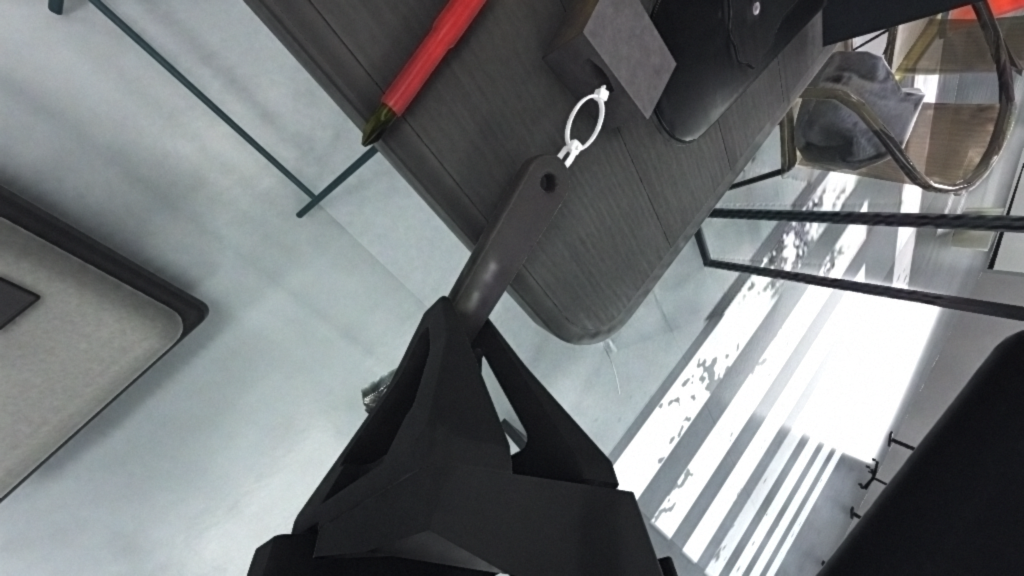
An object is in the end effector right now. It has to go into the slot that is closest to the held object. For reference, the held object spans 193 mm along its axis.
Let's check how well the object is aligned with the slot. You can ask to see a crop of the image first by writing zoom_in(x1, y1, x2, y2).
zoom_in(510, 20, 700, 210)
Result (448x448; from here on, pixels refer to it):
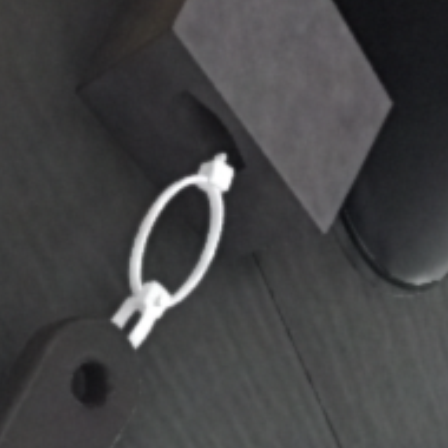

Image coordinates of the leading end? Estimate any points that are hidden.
(225, 159)

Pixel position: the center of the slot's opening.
(209, 133)

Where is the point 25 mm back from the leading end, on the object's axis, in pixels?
(151, 285)

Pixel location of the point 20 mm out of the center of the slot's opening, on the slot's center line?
(158, 232)

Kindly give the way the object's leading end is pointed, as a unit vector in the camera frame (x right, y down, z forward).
[0.51, -0.86, -0.05]

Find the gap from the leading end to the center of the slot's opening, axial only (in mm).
2.8

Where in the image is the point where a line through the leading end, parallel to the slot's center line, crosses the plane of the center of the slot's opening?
(232, 145)

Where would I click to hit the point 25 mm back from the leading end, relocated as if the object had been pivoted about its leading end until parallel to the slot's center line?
(161, 283)

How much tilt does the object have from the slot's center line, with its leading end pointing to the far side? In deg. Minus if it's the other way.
-5

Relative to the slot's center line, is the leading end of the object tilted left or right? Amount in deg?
3° right

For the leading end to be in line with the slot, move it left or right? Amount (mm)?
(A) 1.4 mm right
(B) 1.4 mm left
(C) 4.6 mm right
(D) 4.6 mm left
D

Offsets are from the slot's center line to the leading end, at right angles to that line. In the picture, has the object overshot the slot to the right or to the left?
It has overshot to the right.
